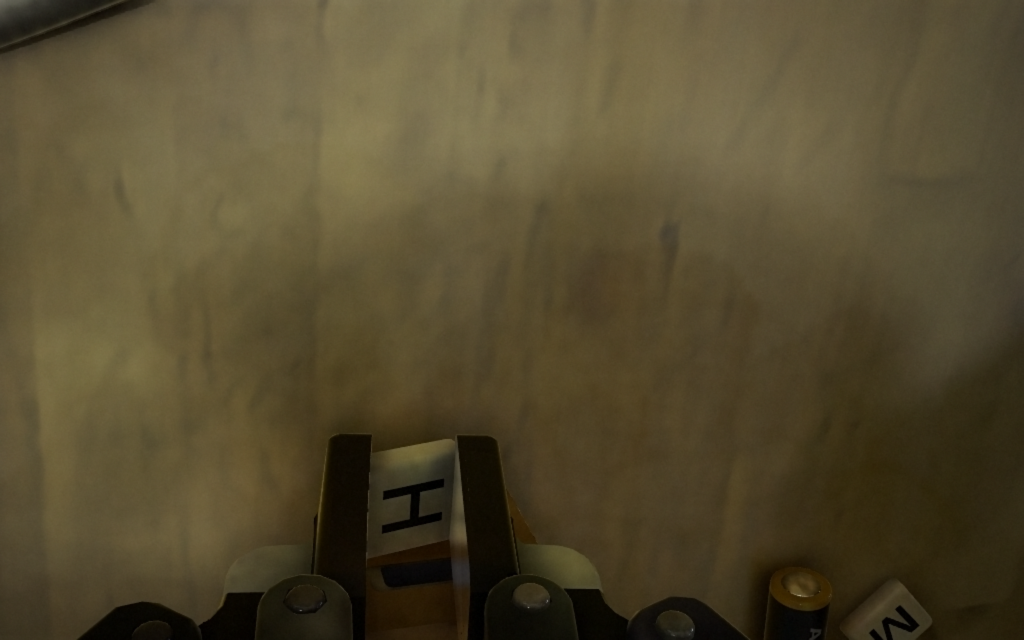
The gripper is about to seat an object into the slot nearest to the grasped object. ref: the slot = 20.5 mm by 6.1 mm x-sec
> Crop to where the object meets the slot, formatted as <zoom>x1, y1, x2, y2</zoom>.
<zoom>290, 330, 600, 640</zoom>
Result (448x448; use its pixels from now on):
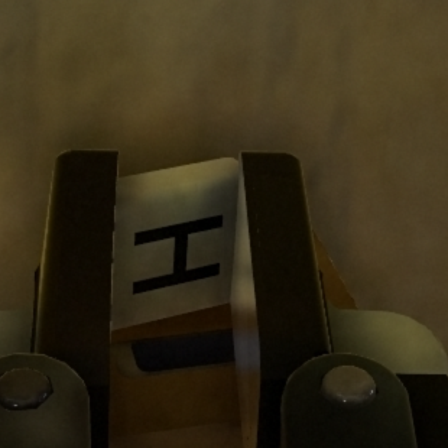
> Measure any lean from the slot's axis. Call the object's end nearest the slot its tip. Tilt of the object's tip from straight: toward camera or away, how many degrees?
Away, 4°
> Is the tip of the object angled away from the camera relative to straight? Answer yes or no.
yes
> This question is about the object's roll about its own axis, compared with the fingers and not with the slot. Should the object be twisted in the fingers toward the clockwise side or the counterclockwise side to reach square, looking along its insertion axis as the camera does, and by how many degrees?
the clockwise side, 21 degrees
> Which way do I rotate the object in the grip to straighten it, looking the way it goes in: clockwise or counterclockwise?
clockwise
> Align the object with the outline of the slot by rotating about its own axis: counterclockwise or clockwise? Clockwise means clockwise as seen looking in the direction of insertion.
Clockwise
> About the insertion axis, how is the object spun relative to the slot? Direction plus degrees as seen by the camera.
CCW 10°
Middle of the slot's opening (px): (215, 348)
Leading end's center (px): (166, 308)
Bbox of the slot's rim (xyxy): [129, 325, 301, 373]
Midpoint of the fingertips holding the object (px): (175, 214)
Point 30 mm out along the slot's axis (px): (228, 135)
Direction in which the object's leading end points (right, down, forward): [-0.09, 0.90, 0.43]
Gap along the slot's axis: 5.5 mm
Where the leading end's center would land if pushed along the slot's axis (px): (164, 346)
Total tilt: 4°
